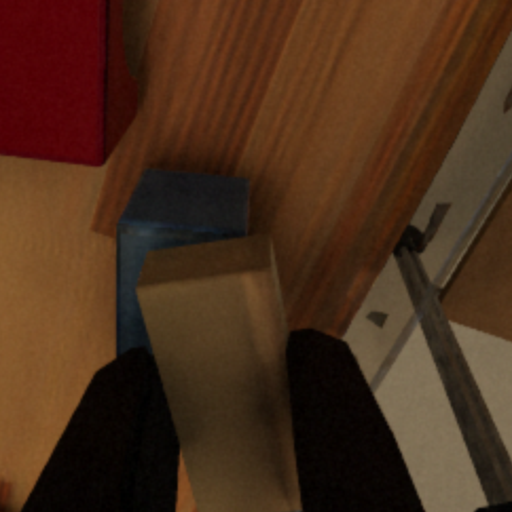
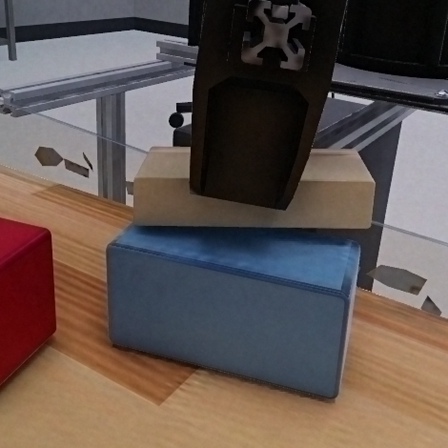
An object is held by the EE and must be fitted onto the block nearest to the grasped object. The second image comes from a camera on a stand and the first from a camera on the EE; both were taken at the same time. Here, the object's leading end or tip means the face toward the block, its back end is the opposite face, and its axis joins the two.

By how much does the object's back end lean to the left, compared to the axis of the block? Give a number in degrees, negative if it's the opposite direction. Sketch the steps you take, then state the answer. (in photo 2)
Leading end at [251, 207]
10 mm back along its center line: [252, 172]
If it were straight, that would be at [254, 173]
The difference has a component of 2.2 px to the left
At about 3.76 px/mm, that's 2.2 / 3.76 = 0.6 mm
Its back end leans asin(0.6 / 10) = 3° that way, so its leading end points to the right
Answer: 3

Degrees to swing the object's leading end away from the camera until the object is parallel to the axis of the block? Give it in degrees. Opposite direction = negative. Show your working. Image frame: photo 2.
If it were straight, the object would be seen about 65° from end-on
It's seen about 66° from end-on
Its back end leans 66 - 65 = 1° further from the camera, so its leading end points nearer to the camera
Answer: 1

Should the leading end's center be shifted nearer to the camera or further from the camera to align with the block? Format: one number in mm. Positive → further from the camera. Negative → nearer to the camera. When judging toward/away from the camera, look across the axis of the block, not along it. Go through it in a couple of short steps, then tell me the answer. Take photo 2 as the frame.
Photo 2: leading end at [251, 207], block at [237, 241]
Photo 1: leading end at [235, 360], block at [174, 344]
Let g be the gap along the axis, d the offset away from photo 2's camera, and s the offset to the right in photo 2
s ≈ 2.9 mm
In photo 2 it looks 9.5 mm out along the axis: 0.88 g + 0.47 d - 0.01 s = 9.5
In photo 1 it looks 13.6 mm across the axis (right is positive): 0.93 d + 0.36 s = 13.6
Solving: g = 3.6 mm, d = 13.5 mm
Answer: -13.5

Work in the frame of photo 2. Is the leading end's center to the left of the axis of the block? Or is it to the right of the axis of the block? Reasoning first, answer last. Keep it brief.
Leading end at [251, 207], block at [237, 241]
Gap along the axis ≈ 3.5 mm
Pushed straight on, it lands at [250, 219]
Its miss has a component of 11.0 px to the right
Scale that way ≈ 3.8 px/mm
Offset = 11.0 / 3.8 = 2.9 mm
Answer: right

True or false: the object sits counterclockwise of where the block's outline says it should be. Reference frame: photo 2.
True.

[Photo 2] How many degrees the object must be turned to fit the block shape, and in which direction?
16° clockwise

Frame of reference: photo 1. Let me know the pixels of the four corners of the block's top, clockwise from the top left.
[113, 223], [248, 237], [226, 445], [113, 433]

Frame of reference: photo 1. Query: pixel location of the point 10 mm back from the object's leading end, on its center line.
[233, 394]

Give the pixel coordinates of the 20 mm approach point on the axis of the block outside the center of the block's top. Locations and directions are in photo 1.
[158, 417]

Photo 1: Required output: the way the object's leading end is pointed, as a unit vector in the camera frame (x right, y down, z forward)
[0.04, -0.32, 0.95]

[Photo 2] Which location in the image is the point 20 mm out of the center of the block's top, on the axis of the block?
[243, 167]

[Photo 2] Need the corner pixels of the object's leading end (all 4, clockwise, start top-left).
[149, 188], [353, 191], [370, 229], [132, 225]

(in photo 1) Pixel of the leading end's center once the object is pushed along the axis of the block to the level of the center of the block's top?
[236, 349]
